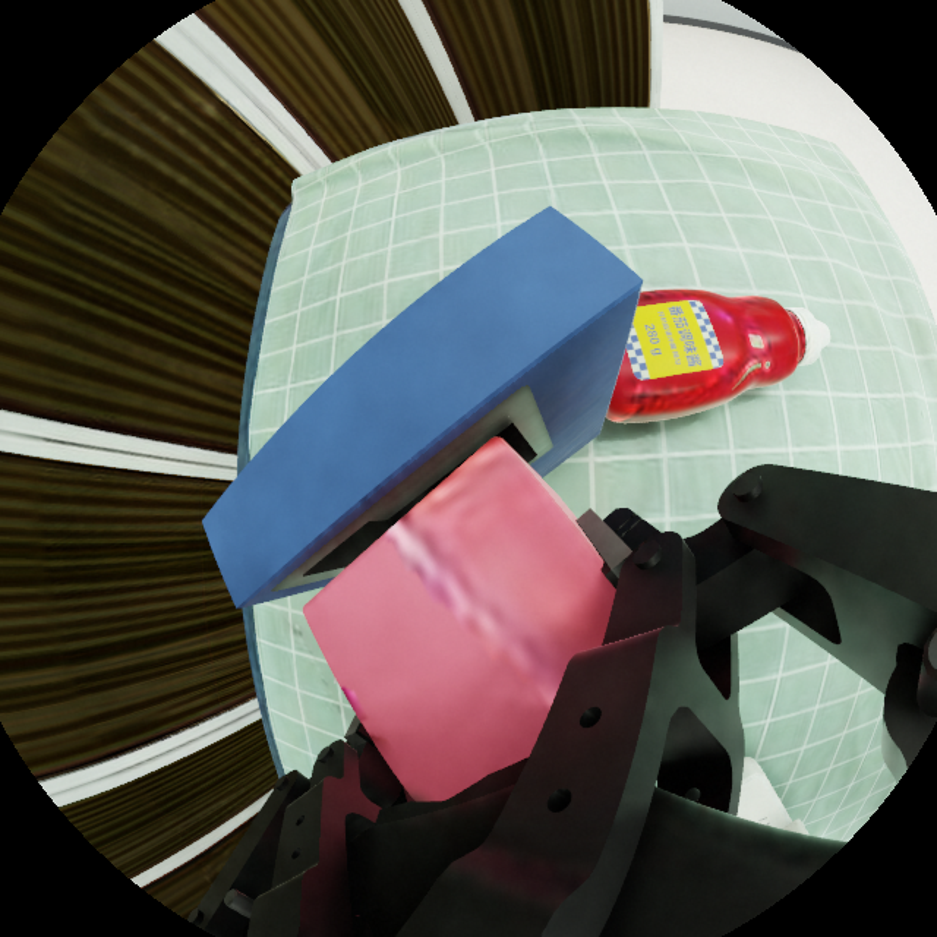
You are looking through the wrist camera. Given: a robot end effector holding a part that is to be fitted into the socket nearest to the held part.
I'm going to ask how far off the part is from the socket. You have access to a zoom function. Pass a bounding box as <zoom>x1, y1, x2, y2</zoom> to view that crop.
<zoom>210, 280, 630, 700</zoom>
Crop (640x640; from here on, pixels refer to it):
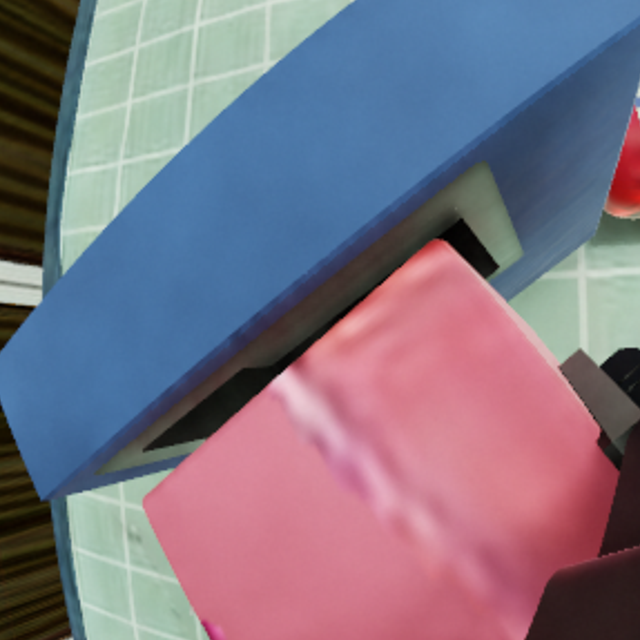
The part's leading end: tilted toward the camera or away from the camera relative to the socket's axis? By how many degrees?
Away, 11°
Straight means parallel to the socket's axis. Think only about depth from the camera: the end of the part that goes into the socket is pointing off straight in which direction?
Away from the camera
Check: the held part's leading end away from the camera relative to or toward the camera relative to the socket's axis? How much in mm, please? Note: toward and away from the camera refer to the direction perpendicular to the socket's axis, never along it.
Can't tell exactly from this view: somewhere between 9.0 mm toward and 1.0 mm away. I'd look again from closer, or from another side.
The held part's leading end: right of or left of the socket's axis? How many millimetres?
Left, 4.5 mm
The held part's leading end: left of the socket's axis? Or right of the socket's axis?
Left
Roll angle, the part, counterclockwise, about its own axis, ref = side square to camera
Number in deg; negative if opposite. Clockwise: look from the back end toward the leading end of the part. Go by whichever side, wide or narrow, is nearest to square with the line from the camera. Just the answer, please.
20
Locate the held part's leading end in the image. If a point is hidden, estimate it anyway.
(360, 399)
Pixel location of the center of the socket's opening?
(350, 346)
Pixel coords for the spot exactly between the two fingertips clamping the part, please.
(442, 516)
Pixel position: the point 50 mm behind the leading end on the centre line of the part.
(501, 599)
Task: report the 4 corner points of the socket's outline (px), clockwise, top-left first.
(137, 453), (451, 203), (500, 267), (301, 415)
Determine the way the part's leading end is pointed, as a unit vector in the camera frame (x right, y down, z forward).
[-0.55, -0.72, 0.42]
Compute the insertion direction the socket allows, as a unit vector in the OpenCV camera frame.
[-0.56, -0.79, 0.25]
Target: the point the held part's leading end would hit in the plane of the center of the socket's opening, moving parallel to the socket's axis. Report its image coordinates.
(331, 354)
